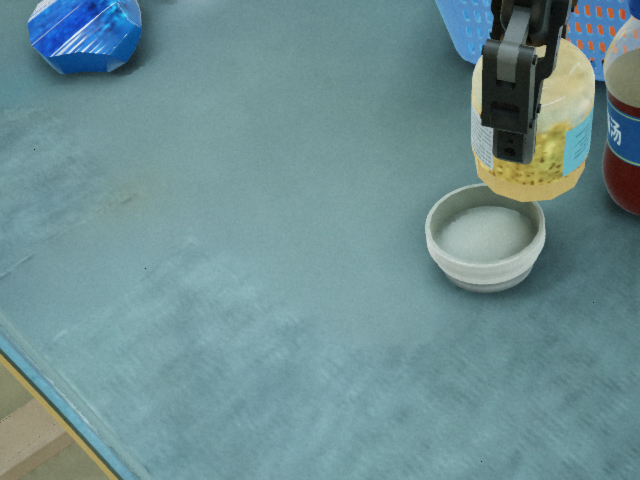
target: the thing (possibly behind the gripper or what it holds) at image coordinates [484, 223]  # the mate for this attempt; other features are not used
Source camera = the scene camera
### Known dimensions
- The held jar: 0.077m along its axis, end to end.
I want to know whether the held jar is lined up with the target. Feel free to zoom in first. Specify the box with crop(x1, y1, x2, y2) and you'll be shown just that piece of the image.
crop(260, 50, 640, 430)
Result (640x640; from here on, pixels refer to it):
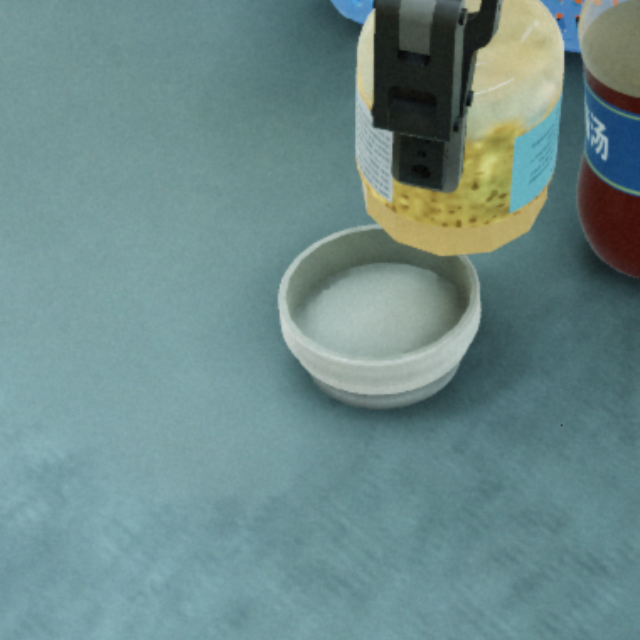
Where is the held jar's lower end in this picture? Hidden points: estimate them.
(453, 188)
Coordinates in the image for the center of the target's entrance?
(378, 291)
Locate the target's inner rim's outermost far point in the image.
(375, 228)
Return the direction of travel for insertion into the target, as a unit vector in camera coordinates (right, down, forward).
[0.13, 0.71, 0.69]
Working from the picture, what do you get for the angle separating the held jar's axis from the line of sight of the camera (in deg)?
44°
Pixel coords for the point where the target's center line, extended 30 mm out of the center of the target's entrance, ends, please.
(373, 228)
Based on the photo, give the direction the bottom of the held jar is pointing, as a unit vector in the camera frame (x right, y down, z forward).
[0.06, 0.66, 0.75]
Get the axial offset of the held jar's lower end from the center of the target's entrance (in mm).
32.2 mm
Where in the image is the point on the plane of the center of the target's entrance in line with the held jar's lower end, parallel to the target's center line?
(457, 256)
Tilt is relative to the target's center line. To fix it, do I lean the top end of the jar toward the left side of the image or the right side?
Left side
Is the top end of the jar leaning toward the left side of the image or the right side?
Right side
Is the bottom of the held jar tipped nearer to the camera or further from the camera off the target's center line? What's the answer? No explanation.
Further
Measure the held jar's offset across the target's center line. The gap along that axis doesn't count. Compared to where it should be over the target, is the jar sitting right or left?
right
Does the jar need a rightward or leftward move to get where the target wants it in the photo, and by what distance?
Leftward, 28.1 mm
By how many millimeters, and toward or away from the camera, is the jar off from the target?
14.6 mm away from the camera.
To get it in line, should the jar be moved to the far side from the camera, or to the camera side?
To the camera side, 14.6 mm.
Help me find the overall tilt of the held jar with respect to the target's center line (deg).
6°
